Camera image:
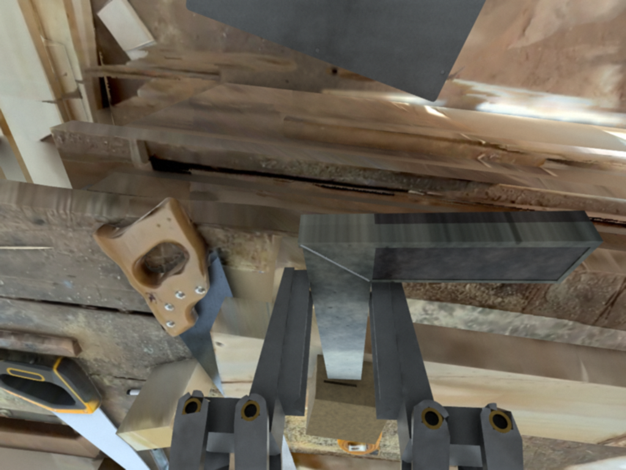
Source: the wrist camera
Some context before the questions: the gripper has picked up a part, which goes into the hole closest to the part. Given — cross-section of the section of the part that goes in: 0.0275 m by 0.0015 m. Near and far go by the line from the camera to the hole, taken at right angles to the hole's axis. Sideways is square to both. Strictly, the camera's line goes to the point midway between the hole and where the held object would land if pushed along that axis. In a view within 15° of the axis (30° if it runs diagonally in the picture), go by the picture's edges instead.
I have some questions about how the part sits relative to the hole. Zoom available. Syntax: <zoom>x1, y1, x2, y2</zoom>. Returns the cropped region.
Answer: <zoom>260, 270, 420, 430</zoom>
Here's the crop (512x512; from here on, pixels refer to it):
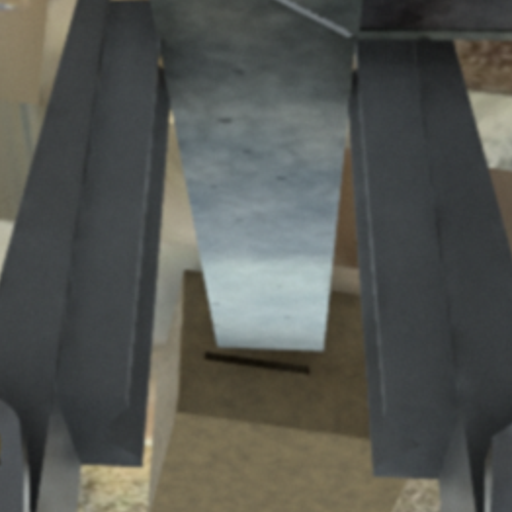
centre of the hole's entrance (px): x=256, y=363
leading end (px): x=270, y=345
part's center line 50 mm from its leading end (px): x=267, y=286
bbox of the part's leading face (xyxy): [217, 340, 323, 350]
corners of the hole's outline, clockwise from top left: x=204, y=351, x=309, y=366, x=309, y=374, x=204, y=359
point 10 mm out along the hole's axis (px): x=264, y=340
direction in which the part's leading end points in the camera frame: [0.09, 0.61, 0.79]
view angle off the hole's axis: 36 degrees
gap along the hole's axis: 9 mm
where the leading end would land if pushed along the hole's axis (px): x=263, y=365
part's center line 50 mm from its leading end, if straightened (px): x=312, y=218
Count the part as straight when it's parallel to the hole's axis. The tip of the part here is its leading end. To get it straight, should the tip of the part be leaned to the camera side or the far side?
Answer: Lean it 23° to the camera side.
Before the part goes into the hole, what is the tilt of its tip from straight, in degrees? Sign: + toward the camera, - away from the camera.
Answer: -23°
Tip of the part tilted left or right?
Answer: Right
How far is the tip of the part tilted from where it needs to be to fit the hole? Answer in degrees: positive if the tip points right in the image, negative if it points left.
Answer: +5°
